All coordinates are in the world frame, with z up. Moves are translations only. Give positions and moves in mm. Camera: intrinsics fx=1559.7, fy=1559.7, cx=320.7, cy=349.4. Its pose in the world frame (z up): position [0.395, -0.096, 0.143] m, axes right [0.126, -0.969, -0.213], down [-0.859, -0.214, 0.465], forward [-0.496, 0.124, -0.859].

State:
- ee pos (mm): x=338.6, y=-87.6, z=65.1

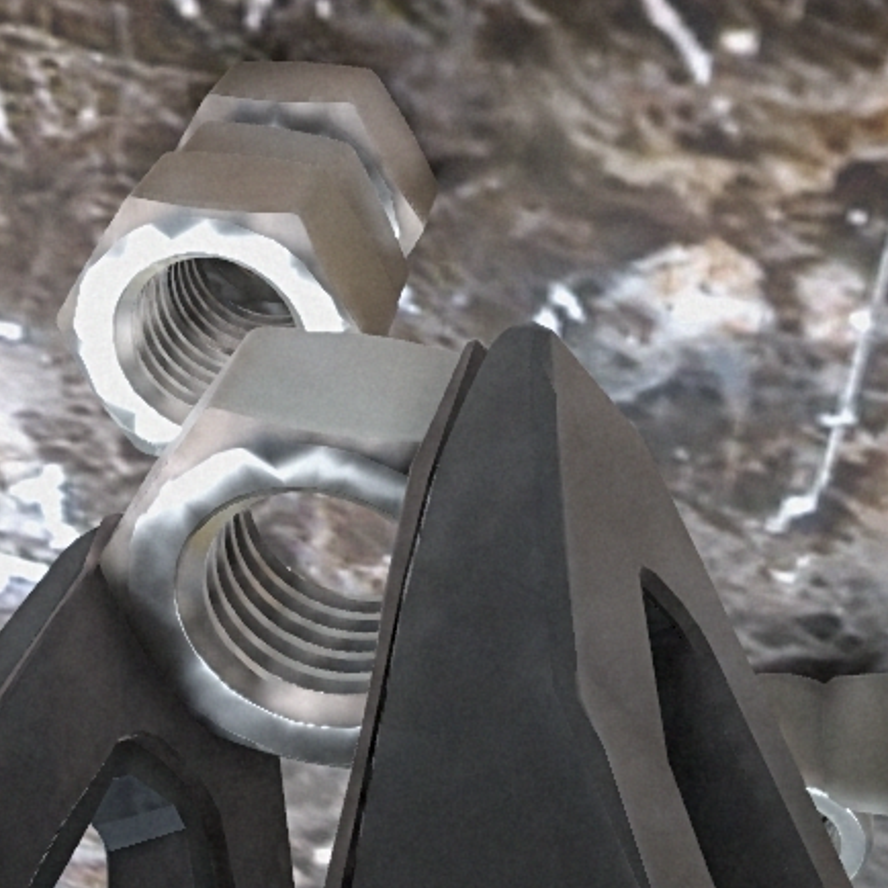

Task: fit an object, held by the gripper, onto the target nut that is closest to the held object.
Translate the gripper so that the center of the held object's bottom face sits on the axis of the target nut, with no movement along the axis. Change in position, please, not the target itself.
x=-6.0, y=16.3, z=0.0
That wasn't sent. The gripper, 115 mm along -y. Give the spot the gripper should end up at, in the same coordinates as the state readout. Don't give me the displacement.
x=338.6, y=-202.6, z=65.1
